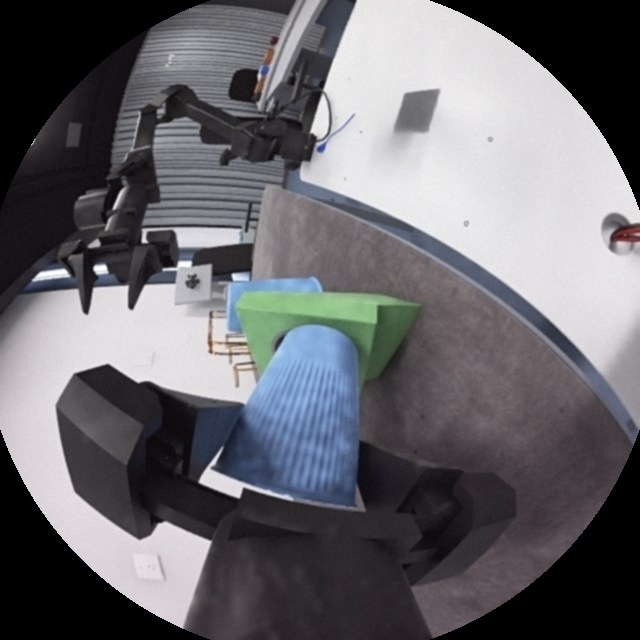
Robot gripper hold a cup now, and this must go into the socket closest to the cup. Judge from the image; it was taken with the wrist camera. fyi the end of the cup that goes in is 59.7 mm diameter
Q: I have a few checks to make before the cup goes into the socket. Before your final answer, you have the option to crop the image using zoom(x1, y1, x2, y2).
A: zoom(130, 250, 450, 570)
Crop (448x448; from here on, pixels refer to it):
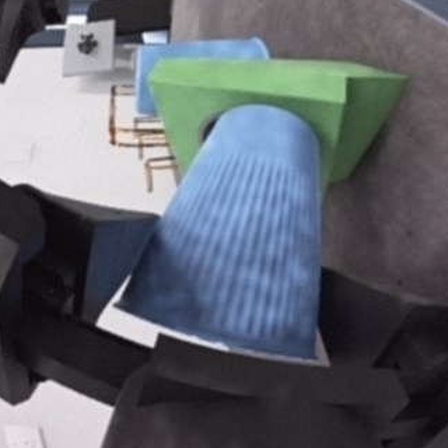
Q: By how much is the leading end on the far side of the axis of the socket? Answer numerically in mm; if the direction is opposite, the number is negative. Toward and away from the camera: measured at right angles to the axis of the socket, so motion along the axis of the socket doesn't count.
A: -22.4
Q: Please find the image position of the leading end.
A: (266, 140)
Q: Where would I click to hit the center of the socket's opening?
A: (251, 150)
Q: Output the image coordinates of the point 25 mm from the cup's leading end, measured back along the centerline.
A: (256, 178)
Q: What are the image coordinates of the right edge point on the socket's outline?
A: (300, 163)
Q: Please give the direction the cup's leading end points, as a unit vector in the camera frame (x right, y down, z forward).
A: [0.20, -0.69, 0.70]
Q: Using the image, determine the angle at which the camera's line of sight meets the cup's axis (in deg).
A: 53
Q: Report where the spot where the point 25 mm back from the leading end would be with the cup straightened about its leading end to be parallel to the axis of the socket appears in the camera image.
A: (256, 178)
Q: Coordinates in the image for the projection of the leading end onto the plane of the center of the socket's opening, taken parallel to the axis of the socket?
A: (268, 131)
